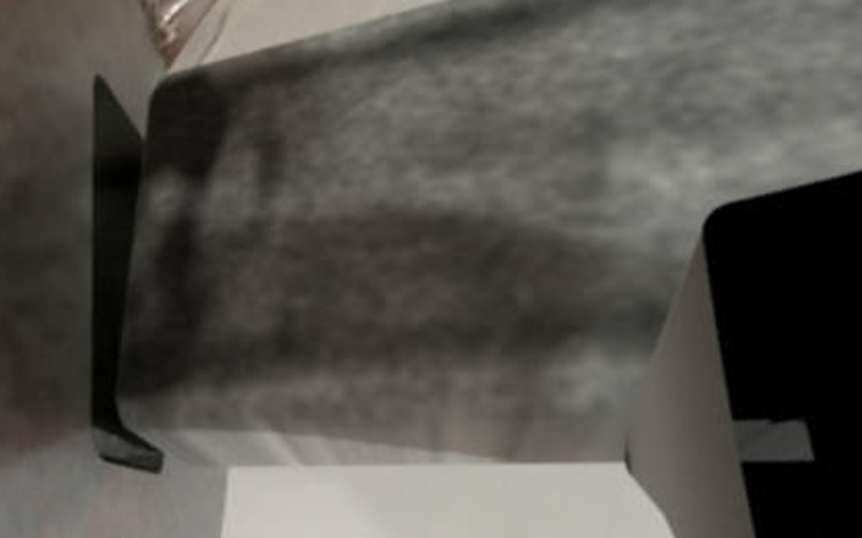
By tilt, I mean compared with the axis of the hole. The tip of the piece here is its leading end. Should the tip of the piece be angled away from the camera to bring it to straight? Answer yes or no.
no
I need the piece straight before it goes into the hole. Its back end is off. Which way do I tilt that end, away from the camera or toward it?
Away from the camera.
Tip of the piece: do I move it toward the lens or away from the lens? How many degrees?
Toward the lens, 4°
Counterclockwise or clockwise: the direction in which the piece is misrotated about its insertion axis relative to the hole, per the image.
clockwise
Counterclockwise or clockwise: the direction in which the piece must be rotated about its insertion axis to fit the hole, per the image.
counterclockwise
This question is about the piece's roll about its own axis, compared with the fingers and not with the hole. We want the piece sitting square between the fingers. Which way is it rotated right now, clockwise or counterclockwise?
Right now it's rotated clockwise, by 7°.
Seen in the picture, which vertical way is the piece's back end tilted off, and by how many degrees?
Down, 2°
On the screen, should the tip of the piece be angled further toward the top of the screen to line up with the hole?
No
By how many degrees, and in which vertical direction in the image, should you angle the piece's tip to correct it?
2° down
